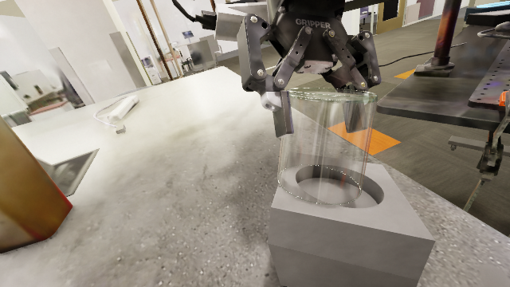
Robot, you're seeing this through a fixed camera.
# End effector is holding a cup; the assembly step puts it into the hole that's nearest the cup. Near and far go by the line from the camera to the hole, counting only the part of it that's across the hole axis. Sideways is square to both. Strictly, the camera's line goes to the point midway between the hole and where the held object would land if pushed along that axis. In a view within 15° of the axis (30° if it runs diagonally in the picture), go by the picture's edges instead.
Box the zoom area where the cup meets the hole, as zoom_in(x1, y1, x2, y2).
zoom_in(180, 47, 420, 287)
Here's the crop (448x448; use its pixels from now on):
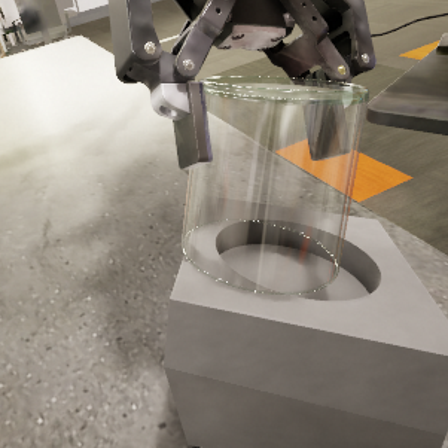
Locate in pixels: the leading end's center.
(256, 252)
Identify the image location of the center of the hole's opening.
(293, 252)
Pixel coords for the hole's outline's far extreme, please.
(296, 222)
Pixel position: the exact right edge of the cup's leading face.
(338, 269)
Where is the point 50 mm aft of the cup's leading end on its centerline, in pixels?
(268, 164)
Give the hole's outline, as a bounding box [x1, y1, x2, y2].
[215, 219, 381, 301]
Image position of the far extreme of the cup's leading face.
(264, 223)
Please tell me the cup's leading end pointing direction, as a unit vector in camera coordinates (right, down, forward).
[-0.03, 0.95, 0.32]
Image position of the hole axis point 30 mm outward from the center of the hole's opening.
(303, 202)
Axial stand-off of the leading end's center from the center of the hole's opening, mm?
1 mm
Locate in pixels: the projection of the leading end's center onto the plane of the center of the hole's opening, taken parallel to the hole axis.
(255, 253)
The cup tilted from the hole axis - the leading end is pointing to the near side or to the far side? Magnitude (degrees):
0°
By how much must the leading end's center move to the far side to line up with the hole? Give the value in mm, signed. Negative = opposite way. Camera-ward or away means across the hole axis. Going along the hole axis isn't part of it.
11
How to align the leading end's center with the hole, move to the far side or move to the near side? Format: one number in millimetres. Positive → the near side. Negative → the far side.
-11
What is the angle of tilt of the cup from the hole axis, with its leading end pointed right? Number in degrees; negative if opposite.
1
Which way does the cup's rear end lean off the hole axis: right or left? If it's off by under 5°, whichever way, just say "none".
none
